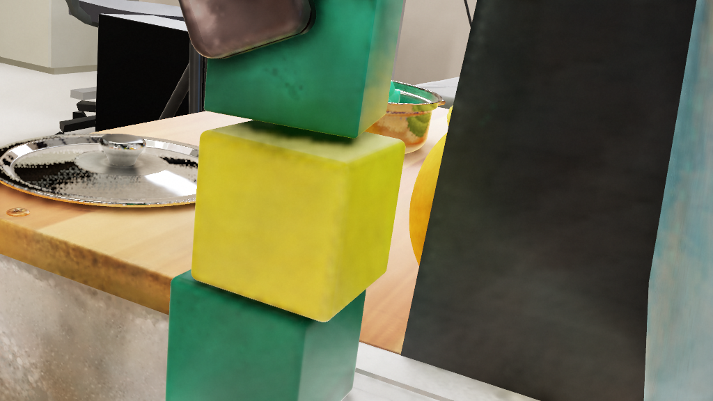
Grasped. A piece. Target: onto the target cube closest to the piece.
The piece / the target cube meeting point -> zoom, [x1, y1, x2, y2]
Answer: [160, 0, 520, 360]
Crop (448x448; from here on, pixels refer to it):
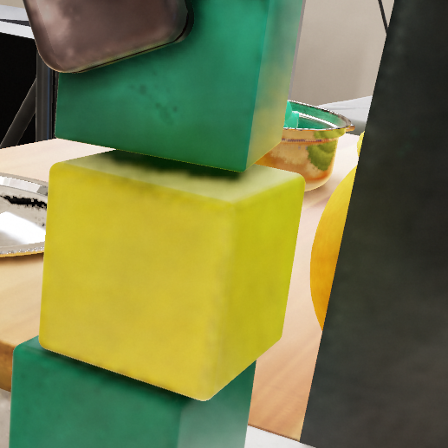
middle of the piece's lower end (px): (176, 141)
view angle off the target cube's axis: 78 deg
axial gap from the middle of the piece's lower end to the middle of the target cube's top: 1.7 mm
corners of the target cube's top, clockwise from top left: (46, 158), (149, 137), (310, 174), (234, 205)
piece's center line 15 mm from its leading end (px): (187, 46)
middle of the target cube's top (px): (186, 166)
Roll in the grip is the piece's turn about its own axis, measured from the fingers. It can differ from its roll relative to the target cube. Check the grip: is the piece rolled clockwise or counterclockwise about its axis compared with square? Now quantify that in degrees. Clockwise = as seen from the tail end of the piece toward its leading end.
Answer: counterclockwise, 7 deg
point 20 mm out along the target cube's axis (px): (202, 30)
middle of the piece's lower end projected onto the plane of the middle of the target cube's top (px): (174, 151)
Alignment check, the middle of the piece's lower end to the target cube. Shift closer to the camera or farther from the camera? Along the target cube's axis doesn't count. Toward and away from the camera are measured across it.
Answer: closer
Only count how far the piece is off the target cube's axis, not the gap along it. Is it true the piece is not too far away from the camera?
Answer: No
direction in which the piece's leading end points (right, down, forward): [-0.14, 0.95, 0.30]
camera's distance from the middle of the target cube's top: 13.1 cm
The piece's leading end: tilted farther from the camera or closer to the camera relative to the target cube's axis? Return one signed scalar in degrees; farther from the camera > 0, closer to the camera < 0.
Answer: 0
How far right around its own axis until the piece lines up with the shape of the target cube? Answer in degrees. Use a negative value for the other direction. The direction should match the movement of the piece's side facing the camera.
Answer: -11
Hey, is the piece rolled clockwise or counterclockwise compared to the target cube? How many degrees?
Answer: counterclockwise, 11 deg
